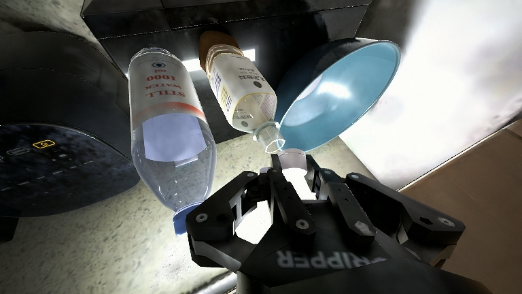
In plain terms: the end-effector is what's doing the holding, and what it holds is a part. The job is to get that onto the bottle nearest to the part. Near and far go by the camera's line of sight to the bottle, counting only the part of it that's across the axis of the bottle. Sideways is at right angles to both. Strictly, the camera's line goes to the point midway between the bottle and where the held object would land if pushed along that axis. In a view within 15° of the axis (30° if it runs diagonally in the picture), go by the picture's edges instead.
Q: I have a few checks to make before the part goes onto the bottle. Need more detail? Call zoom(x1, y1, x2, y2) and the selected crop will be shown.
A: zoom(230, 90, 330, 190)
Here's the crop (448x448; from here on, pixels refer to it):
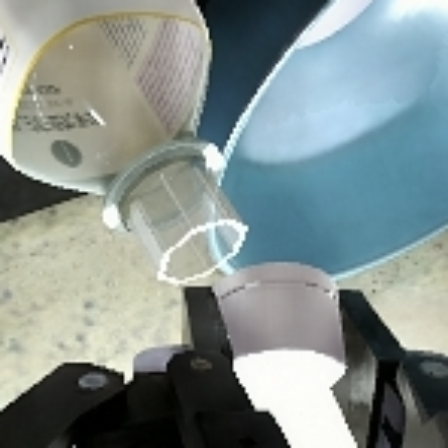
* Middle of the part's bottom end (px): [272, 295]
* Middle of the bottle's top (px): [202, 253]
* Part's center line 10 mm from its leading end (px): [275, 334]
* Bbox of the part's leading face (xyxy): [208, 261, 336, 325]
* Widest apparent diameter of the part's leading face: 128 px
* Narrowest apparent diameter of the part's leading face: 62 px
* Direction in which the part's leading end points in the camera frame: [0.01, -0.84, 0.54]
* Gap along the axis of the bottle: 16 mm
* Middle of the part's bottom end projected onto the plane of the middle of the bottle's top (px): [238, 244]
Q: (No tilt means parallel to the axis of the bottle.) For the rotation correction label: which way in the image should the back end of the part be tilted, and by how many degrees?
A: Right, 23.7°
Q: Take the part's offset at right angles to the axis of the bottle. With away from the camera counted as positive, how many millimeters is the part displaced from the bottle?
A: 7 mm
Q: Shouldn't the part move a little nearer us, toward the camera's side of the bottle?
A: Yes
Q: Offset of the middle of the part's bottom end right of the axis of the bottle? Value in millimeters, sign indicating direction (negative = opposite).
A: 8
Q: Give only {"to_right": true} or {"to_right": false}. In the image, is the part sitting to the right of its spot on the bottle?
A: {"to_right": true}
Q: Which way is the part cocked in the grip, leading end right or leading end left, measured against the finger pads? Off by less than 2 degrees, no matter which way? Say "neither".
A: neither
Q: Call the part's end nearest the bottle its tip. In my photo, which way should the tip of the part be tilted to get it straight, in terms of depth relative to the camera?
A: Toward the camera
